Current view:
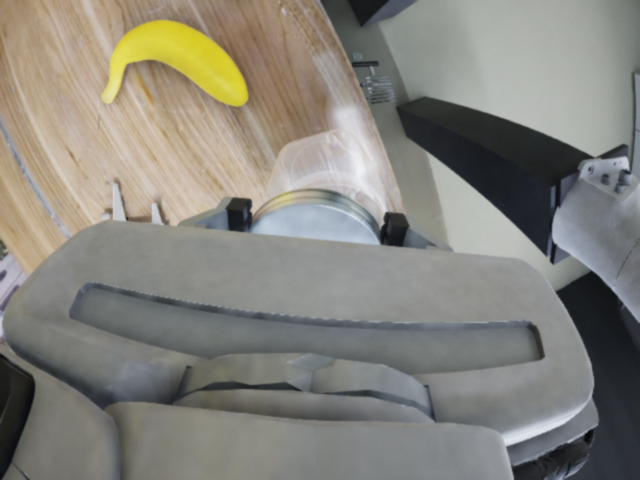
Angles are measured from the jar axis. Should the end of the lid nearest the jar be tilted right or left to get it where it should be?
left

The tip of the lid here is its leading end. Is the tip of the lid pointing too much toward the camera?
Yes

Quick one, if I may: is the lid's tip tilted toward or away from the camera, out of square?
Toward

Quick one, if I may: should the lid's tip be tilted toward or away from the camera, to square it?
Away

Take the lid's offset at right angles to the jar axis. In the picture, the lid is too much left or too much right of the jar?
Too much left

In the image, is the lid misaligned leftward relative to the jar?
Yes

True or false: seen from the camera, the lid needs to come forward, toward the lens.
False
